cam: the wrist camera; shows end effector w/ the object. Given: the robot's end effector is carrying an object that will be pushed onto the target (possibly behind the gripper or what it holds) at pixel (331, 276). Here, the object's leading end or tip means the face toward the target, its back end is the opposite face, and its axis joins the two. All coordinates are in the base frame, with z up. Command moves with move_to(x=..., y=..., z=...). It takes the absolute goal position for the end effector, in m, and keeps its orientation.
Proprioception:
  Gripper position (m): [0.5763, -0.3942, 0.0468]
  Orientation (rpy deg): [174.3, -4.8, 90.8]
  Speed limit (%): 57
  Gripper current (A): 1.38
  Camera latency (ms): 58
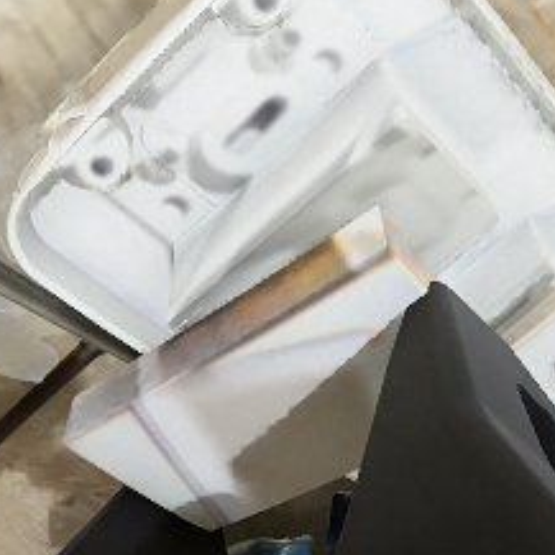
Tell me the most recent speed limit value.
57%
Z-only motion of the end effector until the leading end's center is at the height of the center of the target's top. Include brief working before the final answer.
Now at [0.5763, -0.3942, 0.0468]
Move by [0.0000, 0.0000, -0.0183]
x: 0.5763 + 0.0000 = 0.5763
y: -0.3942 + 0.0000 = -0.3942
z: 0.0468 - 0.0183 = 0.0285
Answer: move_to(x=0.5763, y=-0.3942, z=0.0285)
